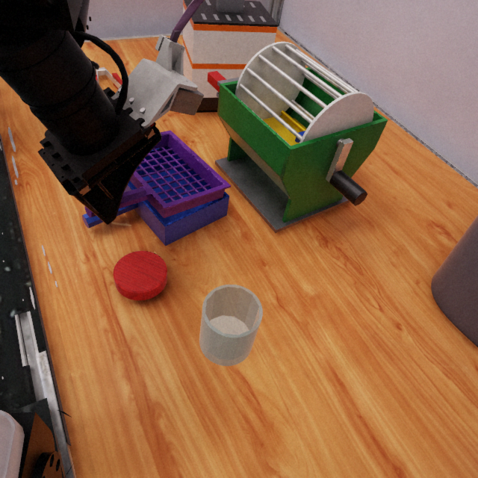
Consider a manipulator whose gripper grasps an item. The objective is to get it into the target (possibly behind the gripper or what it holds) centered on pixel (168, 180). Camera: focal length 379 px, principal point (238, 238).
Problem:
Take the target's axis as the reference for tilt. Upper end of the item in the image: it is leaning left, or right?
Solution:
right
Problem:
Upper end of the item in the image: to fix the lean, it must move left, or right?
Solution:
left
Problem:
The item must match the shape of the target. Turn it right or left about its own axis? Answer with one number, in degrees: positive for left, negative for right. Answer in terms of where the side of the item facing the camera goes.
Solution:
+0.5
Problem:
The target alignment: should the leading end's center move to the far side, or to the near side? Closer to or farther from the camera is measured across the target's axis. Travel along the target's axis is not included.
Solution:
far side
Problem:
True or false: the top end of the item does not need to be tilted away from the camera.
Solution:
True
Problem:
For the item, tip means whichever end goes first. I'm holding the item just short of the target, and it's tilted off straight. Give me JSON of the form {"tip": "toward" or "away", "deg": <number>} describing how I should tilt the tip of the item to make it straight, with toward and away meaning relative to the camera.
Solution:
{"tip": "away", "deg": 3.2}
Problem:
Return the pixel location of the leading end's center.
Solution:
(166, 177)
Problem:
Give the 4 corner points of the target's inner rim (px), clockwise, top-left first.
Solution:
(111, 164), (171, 144), (227, 195), (165, 224)
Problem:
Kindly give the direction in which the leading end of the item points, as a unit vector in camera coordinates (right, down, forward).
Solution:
[-0.24, 0.69, 0.68]
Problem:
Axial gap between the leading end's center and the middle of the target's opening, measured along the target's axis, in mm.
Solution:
8.9 mm
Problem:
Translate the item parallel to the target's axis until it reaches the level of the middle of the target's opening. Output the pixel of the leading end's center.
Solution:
(166, 182)
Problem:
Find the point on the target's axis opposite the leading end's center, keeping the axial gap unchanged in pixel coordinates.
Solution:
(168, 175)
